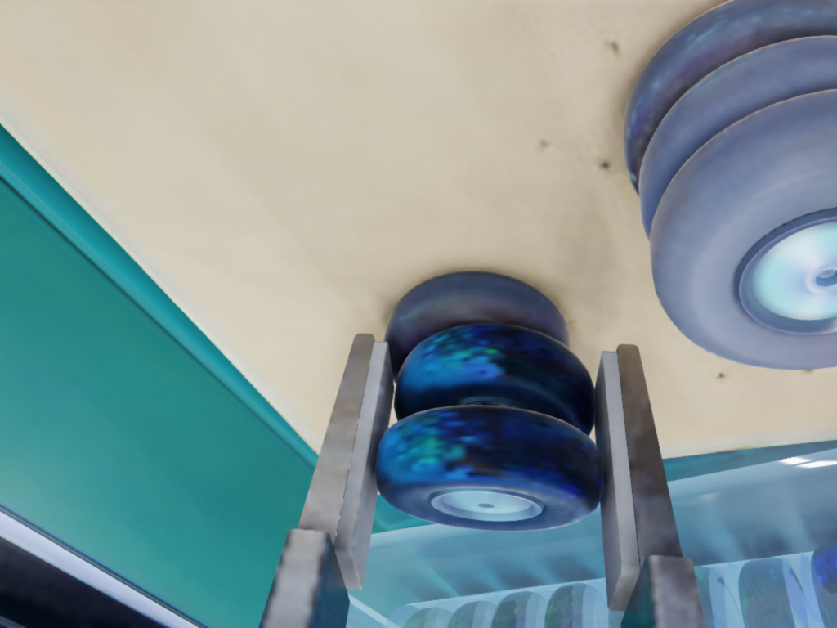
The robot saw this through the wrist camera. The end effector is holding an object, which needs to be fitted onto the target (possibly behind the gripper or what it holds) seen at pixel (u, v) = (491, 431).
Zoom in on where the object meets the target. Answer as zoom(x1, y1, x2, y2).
zoom(320, 240, 650, 570)
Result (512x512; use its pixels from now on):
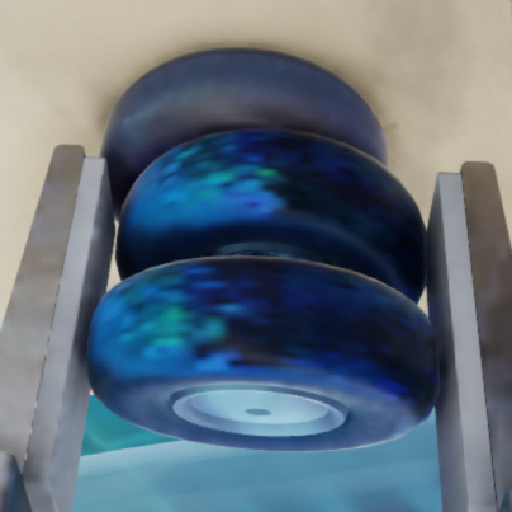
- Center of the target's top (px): (266, 297)
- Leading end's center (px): (263, 308)
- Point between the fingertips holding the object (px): (268, 201)
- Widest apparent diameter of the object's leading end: 316 px
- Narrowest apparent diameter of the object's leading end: 108 px
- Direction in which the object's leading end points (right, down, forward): [0.09, -0.87, 0.48]
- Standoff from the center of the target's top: 6.9 mm
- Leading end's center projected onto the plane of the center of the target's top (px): (266, 265)
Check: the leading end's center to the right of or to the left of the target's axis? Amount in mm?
Left, 0.4 mm
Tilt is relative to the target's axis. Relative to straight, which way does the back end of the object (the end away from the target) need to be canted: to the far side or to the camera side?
Camera side
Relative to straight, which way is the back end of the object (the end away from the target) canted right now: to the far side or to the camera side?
Far side
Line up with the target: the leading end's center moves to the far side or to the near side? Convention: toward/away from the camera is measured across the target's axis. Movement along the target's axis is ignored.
Far side
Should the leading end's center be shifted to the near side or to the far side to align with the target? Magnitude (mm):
Far side, 7.6 mm
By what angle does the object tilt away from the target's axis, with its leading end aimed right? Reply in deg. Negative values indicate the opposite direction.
-1
